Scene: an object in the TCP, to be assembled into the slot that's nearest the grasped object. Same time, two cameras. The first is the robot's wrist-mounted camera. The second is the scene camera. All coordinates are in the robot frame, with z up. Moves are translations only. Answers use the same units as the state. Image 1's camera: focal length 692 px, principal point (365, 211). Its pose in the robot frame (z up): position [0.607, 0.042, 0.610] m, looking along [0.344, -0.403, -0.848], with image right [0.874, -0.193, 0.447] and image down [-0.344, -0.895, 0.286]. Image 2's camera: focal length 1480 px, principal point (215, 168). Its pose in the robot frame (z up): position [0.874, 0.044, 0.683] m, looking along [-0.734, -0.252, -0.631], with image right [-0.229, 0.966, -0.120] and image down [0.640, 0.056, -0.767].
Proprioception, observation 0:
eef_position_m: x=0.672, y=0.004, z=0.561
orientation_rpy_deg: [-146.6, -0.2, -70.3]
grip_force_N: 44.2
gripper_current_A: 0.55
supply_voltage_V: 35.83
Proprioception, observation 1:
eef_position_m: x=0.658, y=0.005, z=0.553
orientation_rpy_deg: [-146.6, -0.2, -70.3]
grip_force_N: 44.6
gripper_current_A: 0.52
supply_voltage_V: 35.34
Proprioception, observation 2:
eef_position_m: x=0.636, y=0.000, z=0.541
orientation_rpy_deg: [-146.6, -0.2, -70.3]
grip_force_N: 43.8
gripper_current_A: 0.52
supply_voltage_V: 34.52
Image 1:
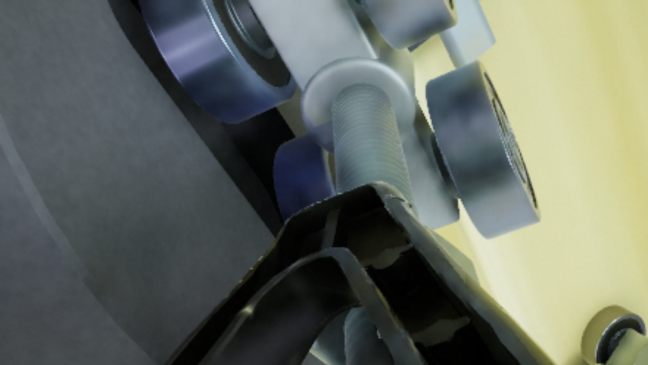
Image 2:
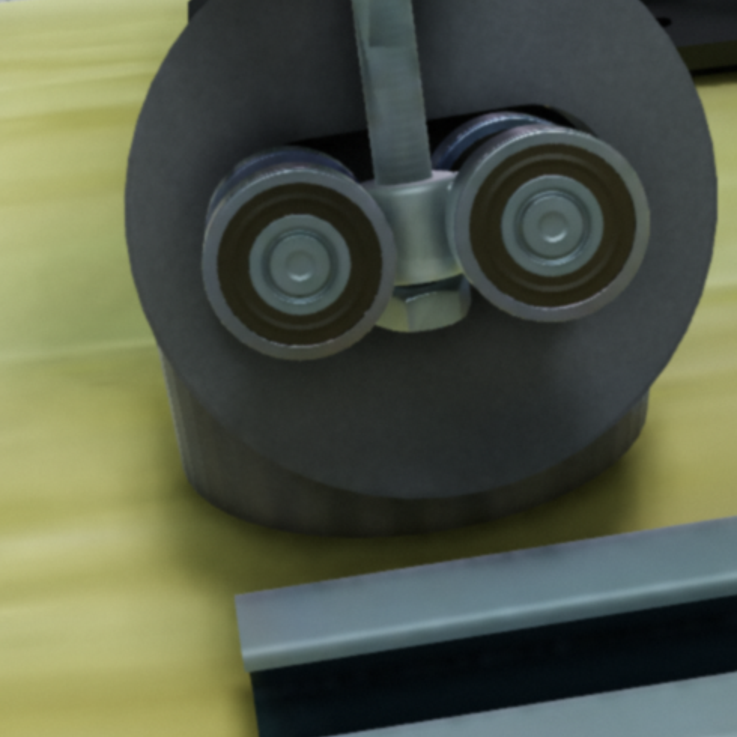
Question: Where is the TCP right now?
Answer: x=0.636, y=0.000, z=0.541

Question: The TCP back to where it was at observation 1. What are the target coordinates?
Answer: x=0.658, y=0.005, z=0.553

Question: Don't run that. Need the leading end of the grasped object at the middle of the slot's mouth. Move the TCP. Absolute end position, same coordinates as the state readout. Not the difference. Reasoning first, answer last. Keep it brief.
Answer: Now at x=0.636, y=0.000, z=0.541
Move by x=-0.003, y=0.005, z=-0.001
x: 0.636 - 0.003 = 0.633
y: 0.000 + 0.005 = 0.005
z: 0.541 - 0.001 = 0.540
So: x=0.633, y=0.005, z=0.540
